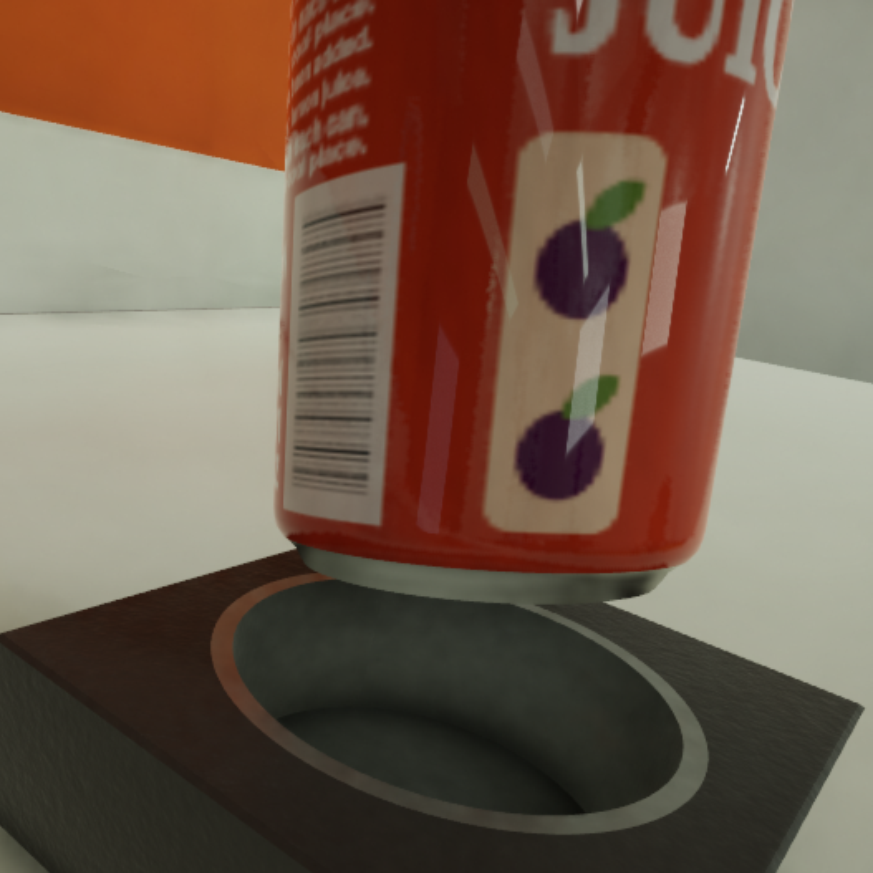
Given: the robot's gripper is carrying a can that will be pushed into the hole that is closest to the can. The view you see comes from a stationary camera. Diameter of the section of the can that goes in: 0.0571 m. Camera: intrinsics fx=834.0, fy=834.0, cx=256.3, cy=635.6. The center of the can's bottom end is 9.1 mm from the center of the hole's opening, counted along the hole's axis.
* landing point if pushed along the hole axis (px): (455, 625)
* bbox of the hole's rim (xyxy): [232, 578, 682, 814]

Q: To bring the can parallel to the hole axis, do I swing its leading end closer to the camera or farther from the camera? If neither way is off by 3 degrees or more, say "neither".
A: farther

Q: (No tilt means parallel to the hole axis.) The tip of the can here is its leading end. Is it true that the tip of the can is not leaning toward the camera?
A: No
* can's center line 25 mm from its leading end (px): (489, 386)
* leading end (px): (471, 569)
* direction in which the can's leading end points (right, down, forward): [-0.03, 0.97, 0.25]

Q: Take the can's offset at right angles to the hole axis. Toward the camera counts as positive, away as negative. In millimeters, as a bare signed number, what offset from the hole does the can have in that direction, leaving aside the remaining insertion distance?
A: -14.5

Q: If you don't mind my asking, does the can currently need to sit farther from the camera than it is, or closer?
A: closer

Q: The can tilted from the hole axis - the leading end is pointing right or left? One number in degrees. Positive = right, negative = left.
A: 10

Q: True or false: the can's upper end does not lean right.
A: true
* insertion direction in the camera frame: [-0.14, 0.88, 0.46]
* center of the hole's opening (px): (450, 670)
